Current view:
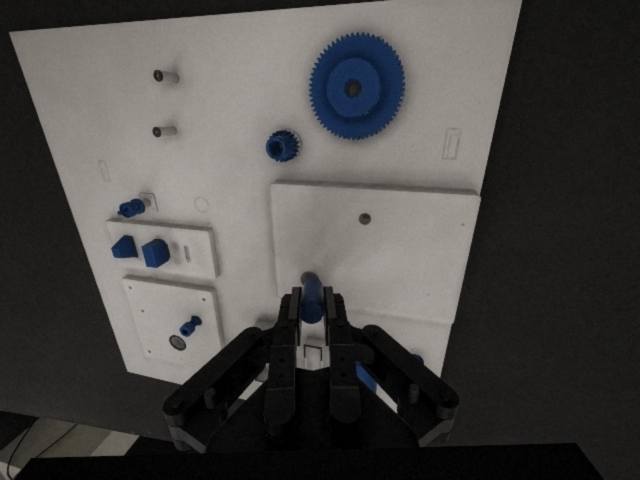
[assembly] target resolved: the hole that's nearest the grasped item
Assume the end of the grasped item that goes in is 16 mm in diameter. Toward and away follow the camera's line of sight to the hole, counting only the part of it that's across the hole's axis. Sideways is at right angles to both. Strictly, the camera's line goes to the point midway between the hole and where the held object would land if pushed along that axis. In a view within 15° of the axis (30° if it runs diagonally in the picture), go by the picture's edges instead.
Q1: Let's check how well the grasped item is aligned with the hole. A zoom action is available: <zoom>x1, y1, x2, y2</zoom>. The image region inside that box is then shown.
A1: <zoom>260, 260, 360, 360</zoom>
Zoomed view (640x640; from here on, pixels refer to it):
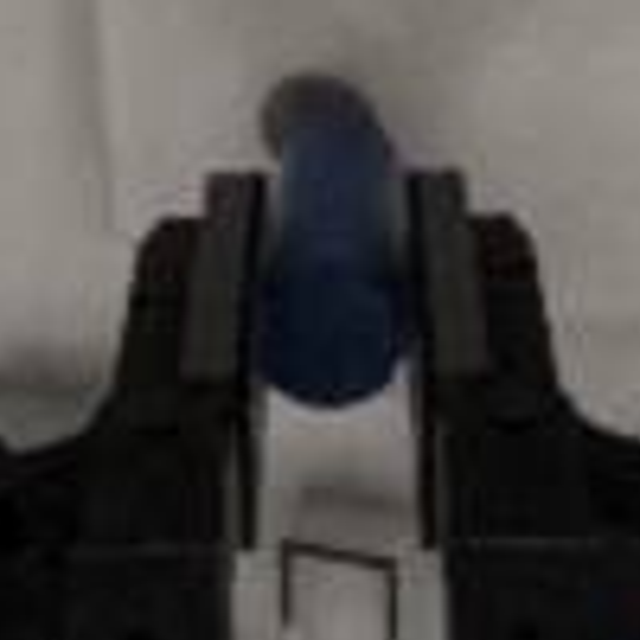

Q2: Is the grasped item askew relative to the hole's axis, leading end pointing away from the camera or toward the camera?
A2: away

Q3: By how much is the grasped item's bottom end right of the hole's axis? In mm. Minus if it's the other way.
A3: 5

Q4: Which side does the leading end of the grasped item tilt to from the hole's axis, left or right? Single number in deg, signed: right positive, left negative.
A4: -8

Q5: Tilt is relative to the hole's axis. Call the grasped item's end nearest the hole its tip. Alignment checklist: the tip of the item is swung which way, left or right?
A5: left

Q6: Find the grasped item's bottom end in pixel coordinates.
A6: (340, 173)

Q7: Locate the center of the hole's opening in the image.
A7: (318, 129)

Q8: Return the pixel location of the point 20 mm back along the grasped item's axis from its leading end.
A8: (337, 231)

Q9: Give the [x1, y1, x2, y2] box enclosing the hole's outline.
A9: [258, 74, 379, 183]

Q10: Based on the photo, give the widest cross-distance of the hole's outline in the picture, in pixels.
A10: 125

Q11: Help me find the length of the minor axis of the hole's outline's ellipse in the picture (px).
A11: 104

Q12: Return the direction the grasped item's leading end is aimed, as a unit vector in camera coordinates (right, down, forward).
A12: [0.00, -0.19, 0.98]

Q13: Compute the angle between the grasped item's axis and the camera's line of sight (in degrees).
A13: 20

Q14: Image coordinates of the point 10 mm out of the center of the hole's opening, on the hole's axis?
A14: (297, 168)

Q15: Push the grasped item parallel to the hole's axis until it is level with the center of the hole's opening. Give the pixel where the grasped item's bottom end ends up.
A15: (359, 136)

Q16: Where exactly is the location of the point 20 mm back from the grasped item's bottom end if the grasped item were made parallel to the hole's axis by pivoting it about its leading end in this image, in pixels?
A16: (295, 261)

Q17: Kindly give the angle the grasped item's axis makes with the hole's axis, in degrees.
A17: 19
